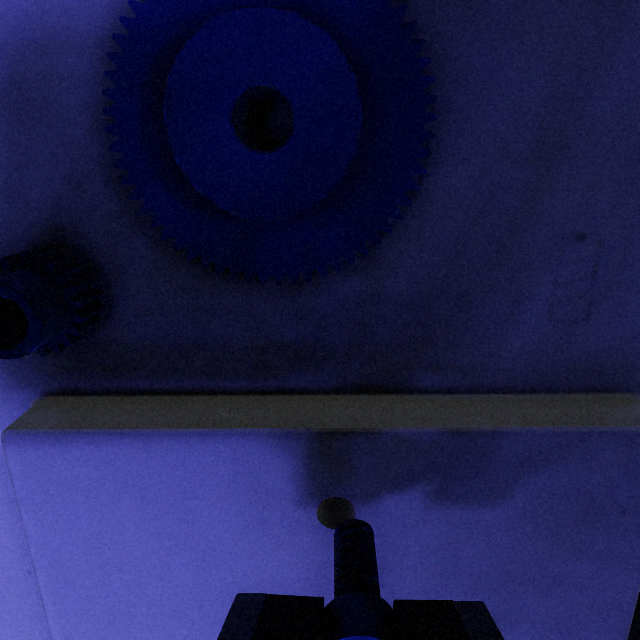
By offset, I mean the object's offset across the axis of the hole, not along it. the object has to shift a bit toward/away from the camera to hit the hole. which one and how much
away, 4.6 mm

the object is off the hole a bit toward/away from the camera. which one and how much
toward, 4.6 mm

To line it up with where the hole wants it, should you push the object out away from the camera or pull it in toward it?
Push out

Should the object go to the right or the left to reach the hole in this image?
The left

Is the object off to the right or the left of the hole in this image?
The right

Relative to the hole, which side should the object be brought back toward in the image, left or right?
Left
